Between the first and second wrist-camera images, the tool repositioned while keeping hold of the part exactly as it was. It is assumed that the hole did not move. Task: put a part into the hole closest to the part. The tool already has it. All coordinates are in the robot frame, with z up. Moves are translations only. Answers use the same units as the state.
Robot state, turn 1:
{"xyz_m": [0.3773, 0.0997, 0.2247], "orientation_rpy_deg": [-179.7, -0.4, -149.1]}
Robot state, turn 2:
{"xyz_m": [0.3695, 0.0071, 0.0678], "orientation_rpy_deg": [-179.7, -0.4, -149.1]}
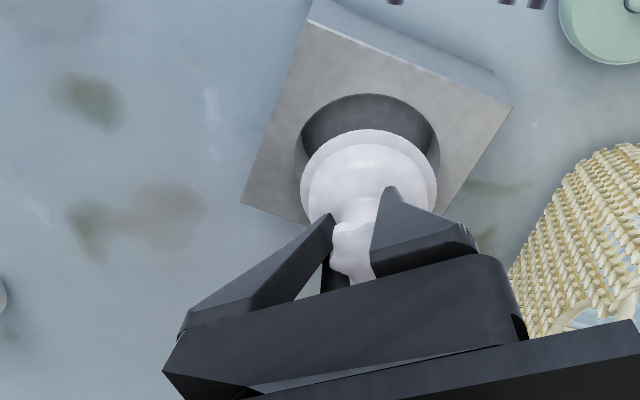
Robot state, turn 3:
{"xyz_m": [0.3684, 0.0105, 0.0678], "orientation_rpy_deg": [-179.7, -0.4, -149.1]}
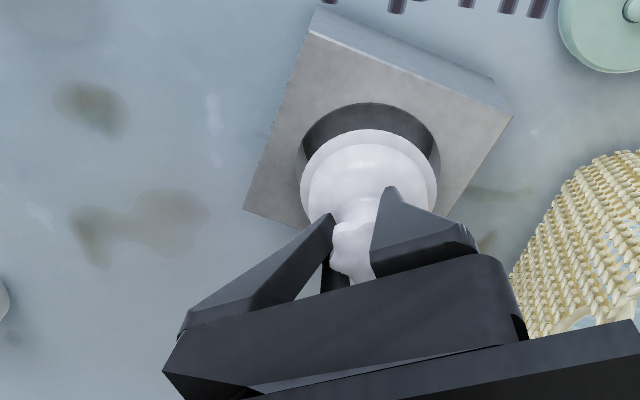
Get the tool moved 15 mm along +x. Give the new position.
[0.3834, 0.0105, 0.0678]

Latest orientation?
[-179.7, -0.4, -149.1]

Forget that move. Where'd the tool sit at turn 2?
[0.3695, 0.0071, 0.0678]

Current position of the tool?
[0.3684, 0.0105, 0.0678]
